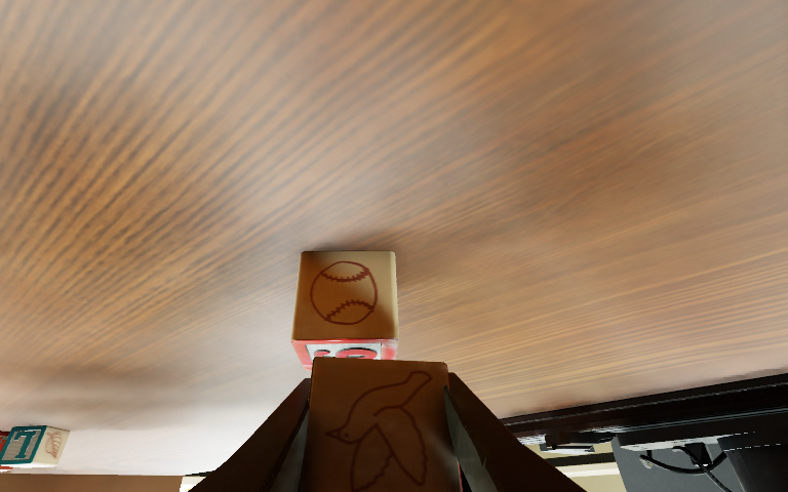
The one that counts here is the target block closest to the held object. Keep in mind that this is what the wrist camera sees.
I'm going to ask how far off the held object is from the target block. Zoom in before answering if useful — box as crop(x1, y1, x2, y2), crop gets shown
crop(230, 190, 530, 490)
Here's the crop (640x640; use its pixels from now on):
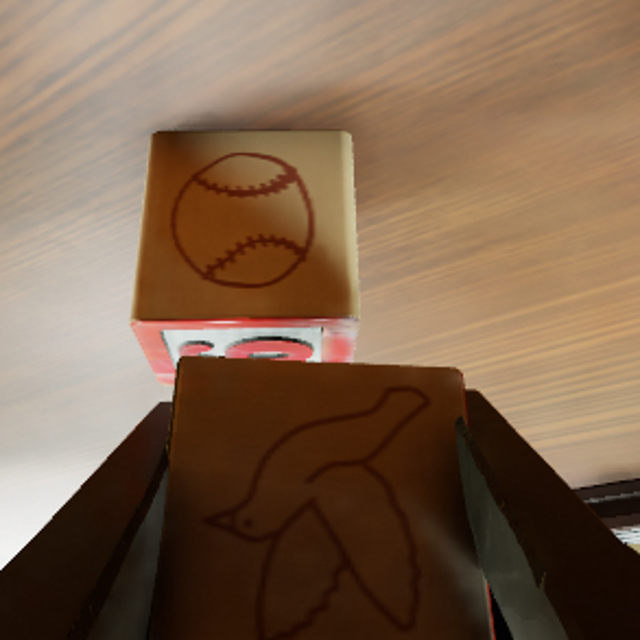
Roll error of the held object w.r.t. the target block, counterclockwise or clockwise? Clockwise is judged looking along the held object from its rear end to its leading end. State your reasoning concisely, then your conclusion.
Across its leading end, its midline runs from [177, 403] to [431, 412]
Matched to the target block, that would run from [178, 409] to [433, 407]
So it's rolled about 7° clockwise
=> Clockwise
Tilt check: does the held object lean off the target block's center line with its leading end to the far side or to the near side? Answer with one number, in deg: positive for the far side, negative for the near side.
7
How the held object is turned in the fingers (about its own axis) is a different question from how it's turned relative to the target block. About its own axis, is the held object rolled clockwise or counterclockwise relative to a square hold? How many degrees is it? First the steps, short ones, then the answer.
Across its leading end, its midline runs from [177, 403] to [431, 412]
Square in the fingers, that would run from [178, 410] to [434, 405]
So it's rolled about 8° clockwise
=> Clockwise, 8 deg
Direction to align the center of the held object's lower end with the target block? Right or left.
Left
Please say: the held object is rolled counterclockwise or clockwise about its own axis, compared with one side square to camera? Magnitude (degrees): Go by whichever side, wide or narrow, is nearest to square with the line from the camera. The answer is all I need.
Clockwise, 7 deg
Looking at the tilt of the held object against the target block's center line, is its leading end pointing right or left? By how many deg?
Right, 1 deg
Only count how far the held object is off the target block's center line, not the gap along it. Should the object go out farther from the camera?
Yes
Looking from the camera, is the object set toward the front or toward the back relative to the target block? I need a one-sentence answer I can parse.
It is set toward the front.
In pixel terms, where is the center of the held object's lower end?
[307, 408]
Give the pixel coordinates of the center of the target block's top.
[250, 356]
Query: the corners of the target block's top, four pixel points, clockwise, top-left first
[124, 322], [362, 317], [350, 383], [158, 387]
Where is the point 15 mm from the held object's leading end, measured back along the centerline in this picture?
[306, 545]
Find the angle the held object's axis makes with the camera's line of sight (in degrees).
69 deg
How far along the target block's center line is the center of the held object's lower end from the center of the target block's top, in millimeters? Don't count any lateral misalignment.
11.4 mm
